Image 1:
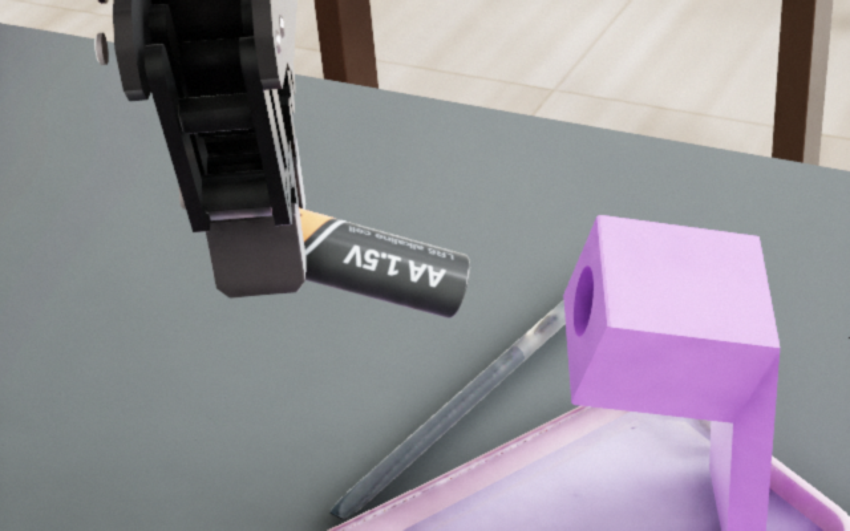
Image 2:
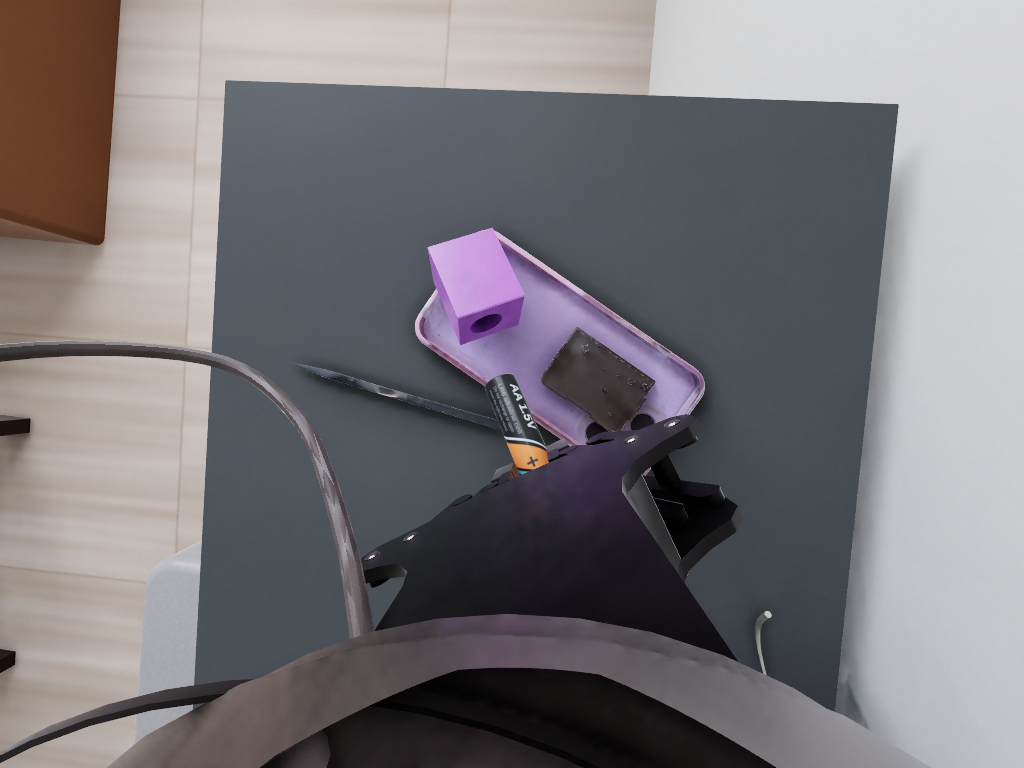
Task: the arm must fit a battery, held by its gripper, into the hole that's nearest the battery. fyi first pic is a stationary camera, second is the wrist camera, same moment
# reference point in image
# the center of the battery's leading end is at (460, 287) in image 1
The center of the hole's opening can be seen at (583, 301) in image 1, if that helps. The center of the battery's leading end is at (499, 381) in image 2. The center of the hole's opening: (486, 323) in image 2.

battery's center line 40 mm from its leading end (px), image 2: (535, 466)
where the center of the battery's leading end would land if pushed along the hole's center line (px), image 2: (477, 331)

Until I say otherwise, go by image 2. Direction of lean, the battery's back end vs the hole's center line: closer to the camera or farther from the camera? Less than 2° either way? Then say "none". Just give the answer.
closer

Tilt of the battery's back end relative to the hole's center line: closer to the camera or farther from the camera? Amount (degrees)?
closer, 10°
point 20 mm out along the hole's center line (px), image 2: (503, 363)
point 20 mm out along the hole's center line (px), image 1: (491, 289)

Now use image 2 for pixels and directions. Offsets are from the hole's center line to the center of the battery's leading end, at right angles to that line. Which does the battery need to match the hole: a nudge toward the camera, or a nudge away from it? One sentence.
It needs a nudge toward the camera.

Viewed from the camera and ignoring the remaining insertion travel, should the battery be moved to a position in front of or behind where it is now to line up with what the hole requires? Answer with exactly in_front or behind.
in_front
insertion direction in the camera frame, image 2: [-0.39, -0.88, 0.26]
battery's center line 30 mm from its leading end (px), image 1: (326, 250)
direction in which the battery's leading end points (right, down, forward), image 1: [0.94, 0.26, 0.24]
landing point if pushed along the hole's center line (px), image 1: (575, 301)
